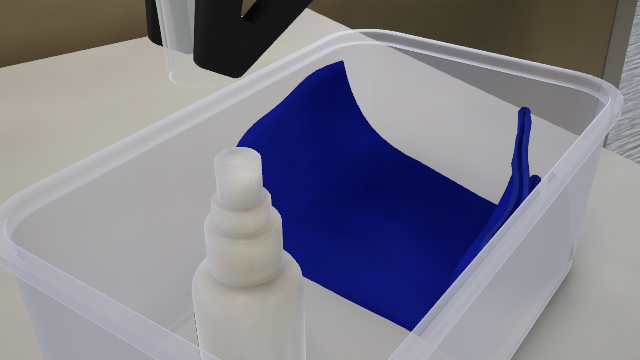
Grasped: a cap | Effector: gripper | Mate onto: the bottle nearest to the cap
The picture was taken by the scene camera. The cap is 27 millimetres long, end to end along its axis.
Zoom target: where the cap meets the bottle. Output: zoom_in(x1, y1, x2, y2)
zoom_in(140, 30, 300, 190)
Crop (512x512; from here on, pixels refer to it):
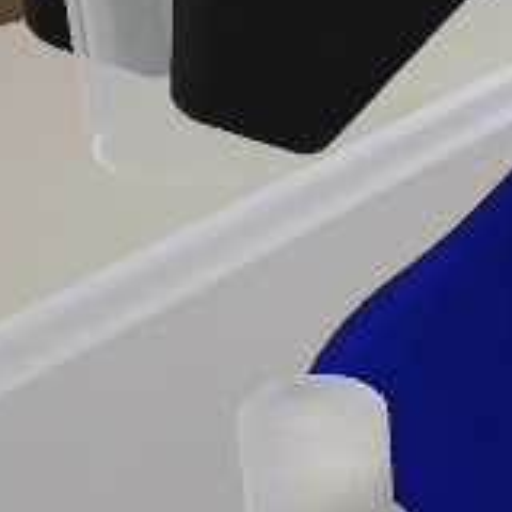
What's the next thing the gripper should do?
Shift the cap 6.2 mm to the right and 5.3 mm nearer to the camera. Then slide it straight on.
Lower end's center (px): (216, 138)
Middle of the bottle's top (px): (311, 406)
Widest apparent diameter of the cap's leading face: 251 px
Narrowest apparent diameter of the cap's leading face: 97 px
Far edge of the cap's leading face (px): (213, 91)
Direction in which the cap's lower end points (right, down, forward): [0.04, 0.85, 0.53]
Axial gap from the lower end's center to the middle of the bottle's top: 24.2 mm
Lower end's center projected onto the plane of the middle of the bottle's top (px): (241, 384)
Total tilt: 1.7 degrees
